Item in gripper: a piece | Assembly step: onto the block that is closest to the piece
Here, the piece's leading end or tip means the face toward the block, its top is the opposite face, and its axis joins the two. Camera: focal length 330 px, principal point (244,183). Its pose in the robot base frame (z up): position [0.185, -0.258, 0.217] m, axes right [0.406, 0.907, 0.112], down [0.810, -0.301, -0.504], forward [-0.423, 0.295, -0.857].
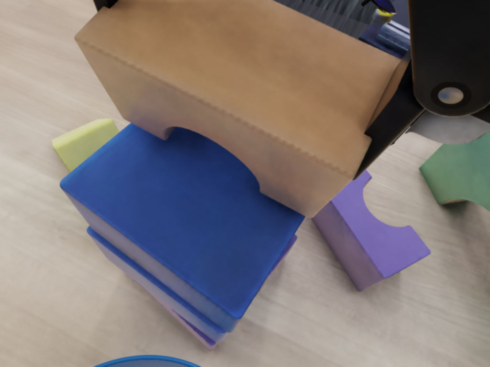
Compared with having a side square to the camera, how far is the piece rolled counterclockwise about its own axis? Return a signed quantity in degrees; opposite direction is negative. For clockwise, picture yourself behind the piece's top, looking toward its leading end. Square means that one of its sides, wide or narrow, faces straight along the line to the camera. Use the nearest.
-28
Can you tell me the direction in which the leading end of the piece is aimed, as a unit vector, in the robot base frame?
[-0.14, 0.14, -0.98]
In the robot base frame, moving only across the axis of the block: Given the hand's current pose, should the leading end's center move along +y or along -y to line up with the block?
-y
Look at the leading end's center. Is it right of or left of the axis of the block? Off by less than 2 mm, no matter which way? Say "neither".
Right
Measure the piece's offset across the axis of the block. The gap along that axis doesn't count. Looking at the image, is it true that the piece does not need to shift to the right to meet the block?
Yes
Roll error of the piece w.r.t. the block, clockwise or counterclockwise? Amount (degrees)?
5° counterclockwise
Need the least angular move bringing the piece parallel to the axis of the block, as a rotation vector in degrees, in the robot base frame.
[-8, -8, 0]
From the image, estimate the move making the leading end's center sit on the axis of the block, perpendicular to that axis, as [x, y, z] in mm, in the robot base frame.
[6.6, -13.2, 0.0]
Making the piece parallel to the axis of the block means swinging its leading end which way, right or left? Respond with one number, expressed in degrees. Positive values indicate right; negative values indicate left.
-4
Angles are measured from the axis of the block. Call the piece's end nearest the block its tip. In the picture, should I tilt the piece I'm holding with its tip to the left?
Yes
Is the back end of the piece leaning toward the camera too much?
Yes
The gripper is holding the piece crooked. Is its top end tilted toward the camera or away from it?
toward
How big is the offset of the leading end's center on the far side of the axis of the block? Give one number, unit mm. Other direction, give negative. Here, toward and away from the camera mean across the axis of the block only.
12
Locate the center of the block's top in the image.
(210,169)
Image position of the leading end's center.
(239,125)
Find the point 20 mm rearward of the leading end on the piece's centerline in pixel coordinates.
(240,92)
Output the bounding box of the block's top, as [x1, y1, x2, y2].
[52, 69, 344, 323]
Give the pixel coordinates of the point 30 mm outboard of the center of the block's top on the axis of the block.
(212,114)
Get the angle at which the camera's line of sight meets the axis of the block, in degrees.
33
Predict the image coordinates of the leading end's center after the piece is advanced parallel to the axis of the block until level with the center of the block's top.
(236,146)
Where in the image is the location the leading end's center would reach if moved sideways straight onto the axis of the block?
(211,149)
